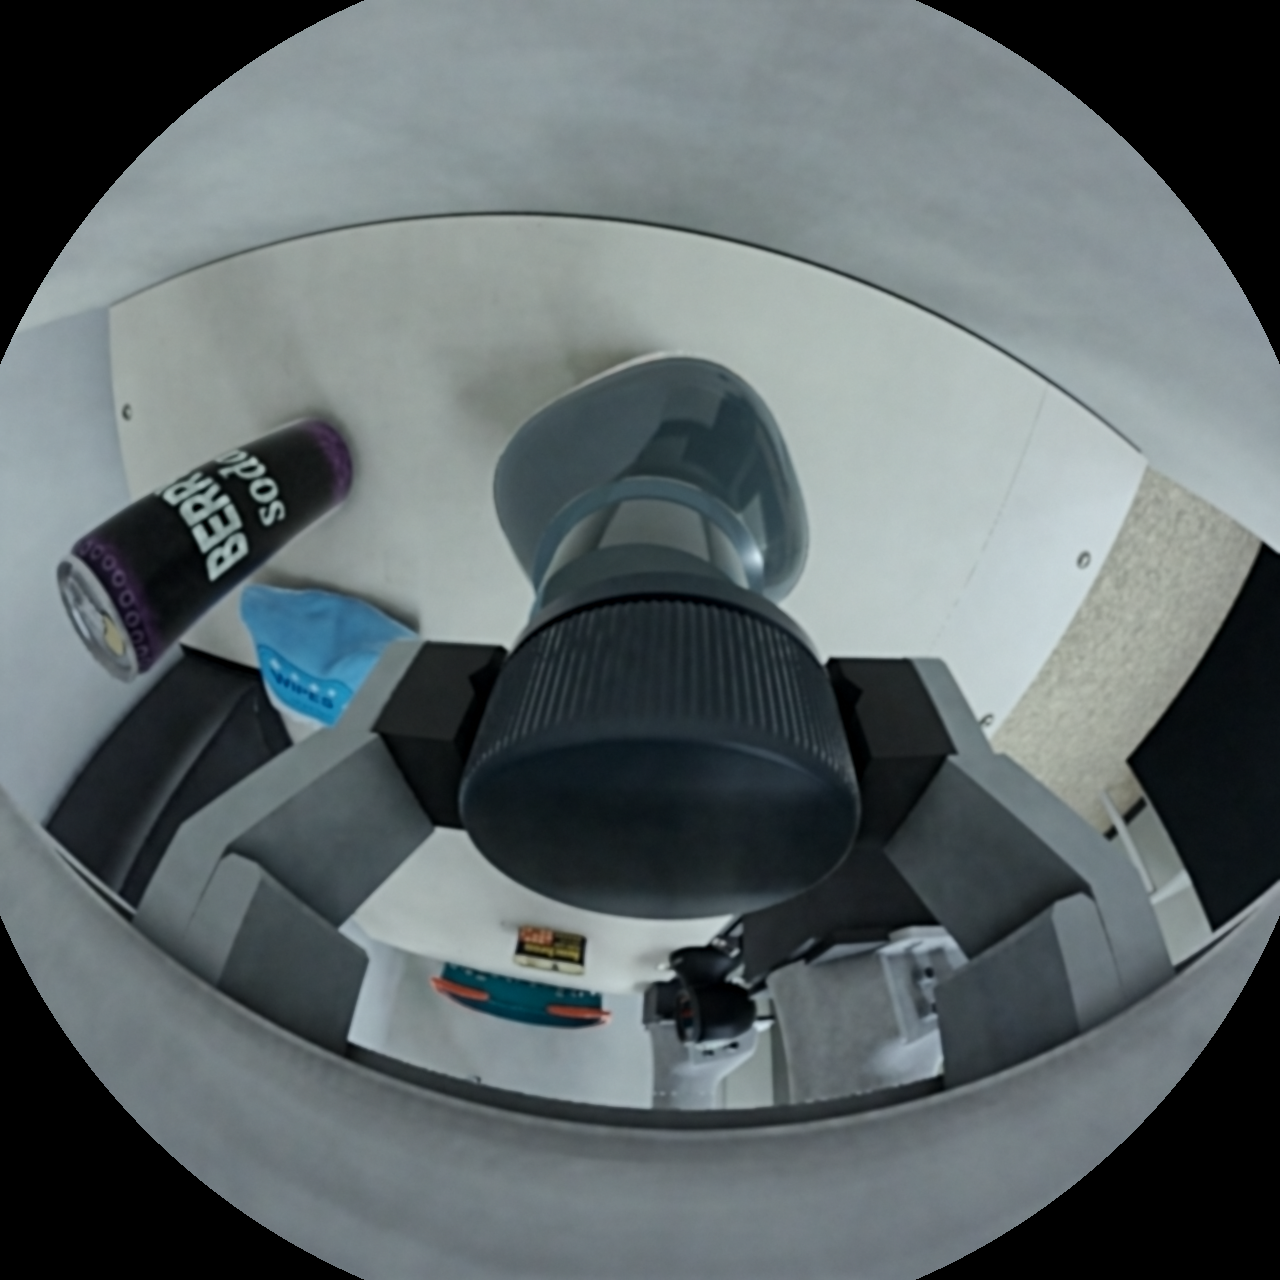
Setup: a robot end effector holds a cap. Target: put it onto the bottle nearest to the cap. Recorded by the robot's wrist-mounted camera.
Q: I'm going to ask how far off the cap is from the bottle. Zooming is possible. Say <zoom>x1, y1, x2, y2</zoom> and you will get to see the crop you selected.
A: <zoom>420, 330, 960, 870</zoom>
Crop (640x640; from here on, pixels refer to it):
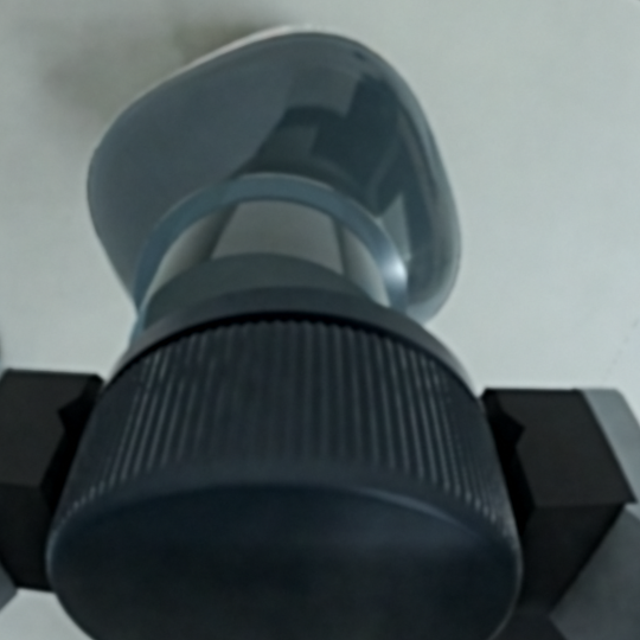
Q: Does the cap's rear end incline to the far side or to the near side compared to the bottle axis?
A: far side
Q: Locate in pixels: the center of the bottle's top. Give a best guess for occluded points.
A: (262, 380)
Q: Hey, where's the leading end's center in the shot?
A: (288, 457)
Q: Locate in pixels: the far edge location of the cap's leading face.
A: (278, 561)
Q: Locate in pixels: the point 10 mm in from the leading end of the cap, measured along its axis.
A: (285, 540)
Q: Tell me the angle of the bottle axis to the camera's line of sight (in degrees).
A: 37.5
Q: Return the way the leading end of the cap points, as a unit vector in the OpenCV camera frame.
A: [0.06, -0.62, 0.78]
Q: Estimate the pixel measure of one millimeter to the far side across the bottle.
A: 6.8
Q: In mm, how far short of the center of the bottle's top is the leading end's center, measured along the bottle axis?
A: 12.4 mm
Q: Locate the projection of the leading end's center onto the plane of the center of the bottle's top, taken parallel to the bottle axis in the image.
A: (291, 382)
